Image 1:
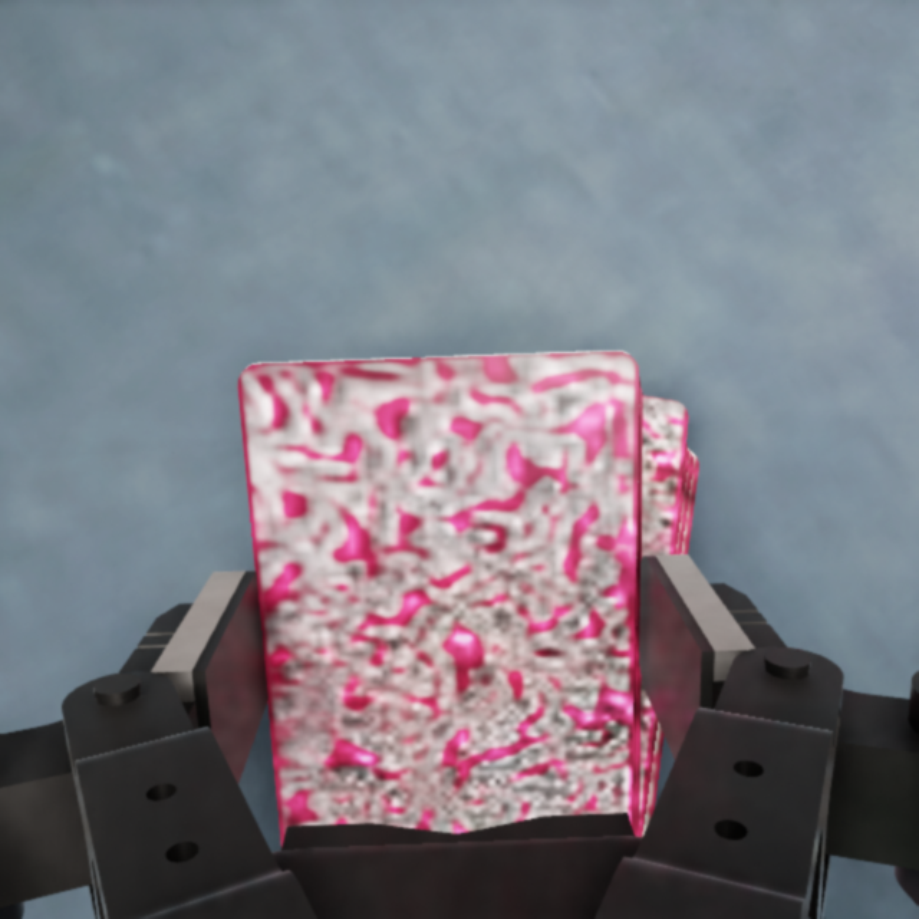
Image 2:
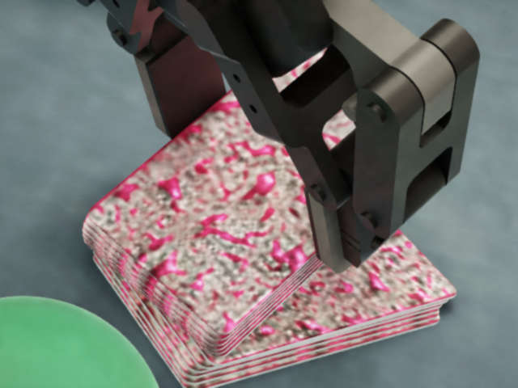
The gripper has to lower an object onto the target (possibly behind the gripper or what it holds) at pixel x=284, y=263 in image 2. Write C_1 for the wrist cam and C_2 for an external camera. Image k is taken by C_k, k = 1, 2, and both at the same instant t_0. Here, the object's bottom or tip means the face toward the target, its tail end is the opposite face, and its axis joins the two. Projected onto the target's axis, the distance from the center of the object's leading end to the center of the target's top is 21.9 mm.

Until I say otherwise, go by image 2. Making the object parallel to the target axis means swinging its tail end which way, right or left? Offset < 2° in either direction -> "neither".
right
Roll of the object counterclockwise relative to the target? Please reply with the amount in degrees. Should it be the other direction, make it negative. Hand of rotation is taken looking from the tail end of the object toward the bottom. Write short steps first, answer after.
Across its bottom, its midline runs from x=146, y=297 to x=367, y=98
Matched to the target, that would run from x=126, y=274 to x=389, y=117
So it's rolled about 13° counterclockwise
Answer: +13
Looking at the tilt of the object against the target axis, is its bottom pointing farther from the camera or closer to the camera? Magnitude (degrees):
24° farther
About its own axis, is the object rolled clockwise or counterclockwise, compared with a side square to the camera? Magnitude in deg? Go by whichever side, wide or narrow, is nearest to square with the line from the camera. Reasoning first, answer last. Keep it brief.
Across its bottom, its midline runs from x=146, y=297 to x=367, y=98
Square to the camera, that would run from x=109, y=234 to x=410, y=154
So it's rolled about 32° counterclockwise
Answer: 32° counterclockwise
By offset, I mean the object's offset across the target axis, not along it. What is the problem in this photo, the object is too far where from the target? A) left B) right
A
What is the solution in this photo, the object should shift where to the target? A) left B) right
B
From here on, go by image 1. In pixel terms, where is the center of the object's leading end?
x=458, y=645
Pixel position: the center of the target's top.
x=507, y=607
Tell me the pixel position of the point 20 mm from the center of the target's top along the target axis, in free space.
x=513, y=597
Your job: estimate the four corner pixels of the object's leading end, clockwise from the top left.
x=249, y=389, x=642, y=371, x=638, y=866, x=300, y=883
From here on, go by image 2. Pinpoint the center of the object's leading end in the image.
x=260, y=194
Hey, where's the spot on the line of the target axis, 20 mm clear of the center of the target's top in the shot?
x=300, y=210
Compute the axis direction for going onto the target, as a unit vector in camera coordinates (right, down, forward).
[-0.22, 0.78, 0.59]
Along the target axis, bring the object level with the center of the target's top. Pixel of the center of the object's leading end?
x=244, y=253
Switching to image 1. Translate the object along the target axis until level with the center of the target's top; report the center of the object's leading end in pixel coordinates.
x=458, y=650
